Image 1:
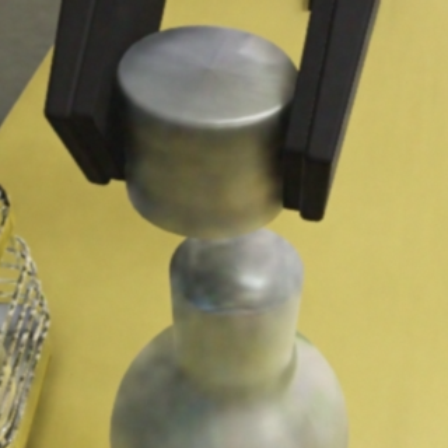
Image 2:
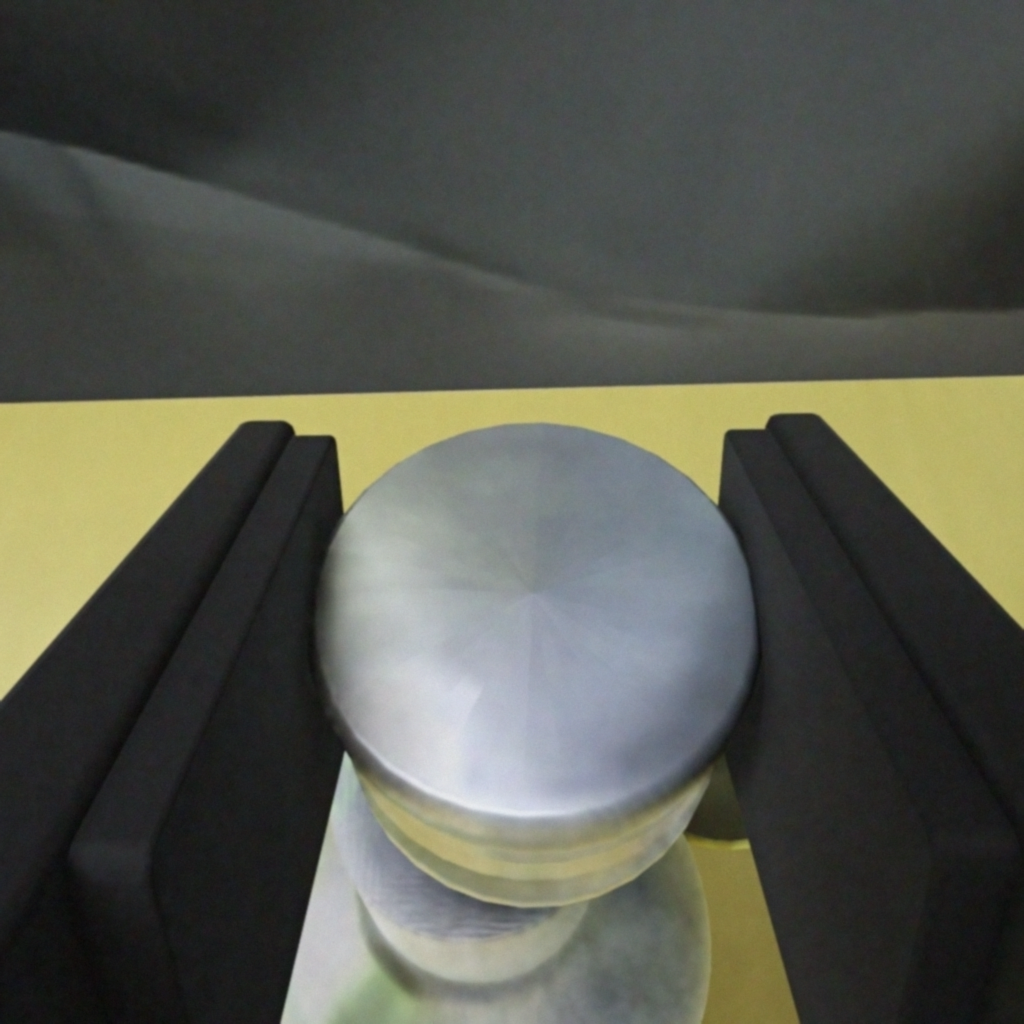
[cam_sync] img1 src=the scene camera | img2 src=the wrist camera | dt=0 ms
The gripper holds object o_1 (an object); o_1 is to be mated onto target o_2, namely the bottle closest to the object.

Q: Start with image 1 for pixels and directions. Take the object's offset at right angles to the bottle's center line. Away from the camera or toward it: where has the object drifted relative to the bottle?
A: Away from it
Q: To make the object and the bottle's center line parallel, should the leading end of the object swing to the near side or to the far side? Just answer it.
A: Far side
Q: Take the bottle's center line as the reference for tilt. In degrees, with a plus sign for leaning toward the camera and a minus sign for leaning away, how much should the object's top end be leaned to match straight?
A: +2°
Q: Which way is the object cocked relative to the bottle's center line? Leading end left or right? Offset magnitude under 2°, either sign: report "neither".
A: neither
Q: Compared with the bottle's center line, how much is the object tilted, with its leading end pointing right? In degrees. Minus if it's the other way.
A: -1
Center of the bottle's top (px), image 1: (237, 269)
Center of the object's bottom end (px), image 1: (208, 190)
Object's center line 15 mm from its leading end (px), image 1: (208, 112)
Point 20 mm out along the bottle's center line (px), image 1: (240, 187)
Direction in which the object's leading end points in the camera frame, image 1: [-0.06, 0.58, 0.81]
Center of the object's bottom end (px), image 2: (532, 722)
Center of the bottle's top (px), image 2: (470, 791)
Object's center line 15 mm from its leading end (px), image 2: (533, 643)
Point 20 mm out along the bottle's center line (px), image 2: (459, 708)
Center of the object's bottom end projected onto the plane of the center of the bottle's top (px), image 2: (531, 795)
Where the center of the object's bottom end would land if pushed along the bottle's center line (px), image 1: (208, 262)
